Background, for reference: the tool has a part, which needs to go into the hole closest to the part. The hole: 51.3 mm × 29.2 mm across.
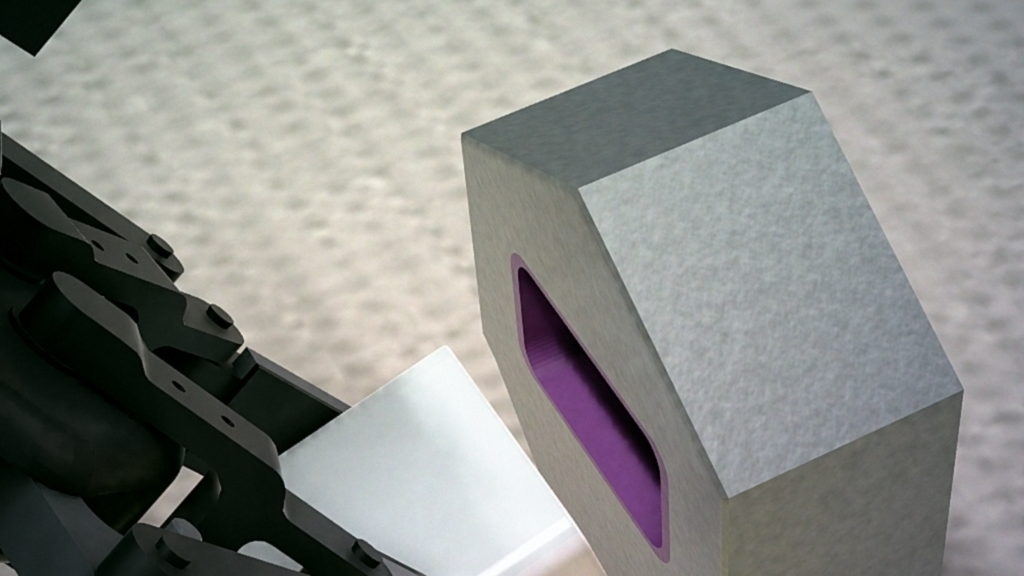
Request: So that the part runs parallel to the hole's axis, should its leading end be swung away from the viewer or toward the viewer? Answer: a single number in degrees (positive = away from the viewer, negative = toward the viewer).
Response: 11.3
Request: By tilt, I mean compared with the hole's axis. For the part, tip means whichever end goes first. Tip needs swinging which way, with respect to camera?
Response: Away from the camera.
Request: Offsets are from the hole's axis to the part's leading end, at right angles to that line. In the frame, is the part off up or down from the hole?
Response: down
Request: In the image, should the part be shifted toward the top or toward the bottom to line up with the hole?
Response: Toward the top
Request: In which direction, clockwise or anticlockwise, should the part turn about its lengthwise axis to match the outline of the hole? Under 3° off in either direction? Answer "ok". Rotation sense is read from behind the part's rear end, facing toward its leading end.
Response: ok
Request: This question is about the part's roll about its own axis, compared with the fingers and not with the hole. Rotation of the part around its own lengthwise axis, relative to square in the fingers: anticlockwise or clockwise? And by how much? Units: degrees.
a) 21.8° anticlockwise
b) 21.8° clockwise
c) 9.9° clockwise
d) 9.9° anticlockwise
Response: c
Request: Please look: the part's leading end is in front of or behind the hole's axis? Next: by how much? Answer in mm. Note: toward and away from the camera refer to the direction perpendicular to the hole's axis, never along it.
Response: In front, 2 mm
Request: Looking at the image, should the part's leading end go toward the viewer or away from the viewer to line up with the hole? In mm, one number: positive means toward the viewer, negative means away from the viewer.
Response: -2
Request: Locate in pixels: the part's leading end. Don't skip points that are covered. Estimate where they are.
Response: (531,468)
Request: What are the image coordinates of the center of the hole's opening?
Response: (588,405)
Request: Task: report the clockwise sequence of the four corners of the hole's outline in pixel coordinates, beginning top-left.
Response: (515,254), (659,455), (662,560), (525,362)
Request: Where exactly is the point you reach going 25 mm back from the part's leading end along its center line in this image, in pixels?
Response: (410,551)
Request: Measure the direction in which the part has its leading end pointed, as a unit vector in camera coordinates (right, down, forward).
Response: [0.83, -0.56, 0.08]
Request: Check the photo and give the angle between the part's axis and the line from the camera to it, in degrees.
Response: 87.6°
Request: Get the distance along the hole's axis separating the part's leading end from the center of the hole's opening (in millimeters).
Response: 14 mm
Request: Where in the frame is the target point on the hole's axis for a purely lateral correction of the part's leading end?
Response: (515,438)
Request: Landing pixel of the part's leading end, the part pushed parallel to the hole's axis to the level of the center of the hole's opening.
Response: (605,435)
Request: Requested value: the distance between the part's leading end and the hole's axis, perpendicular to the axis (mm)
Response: 6 mm
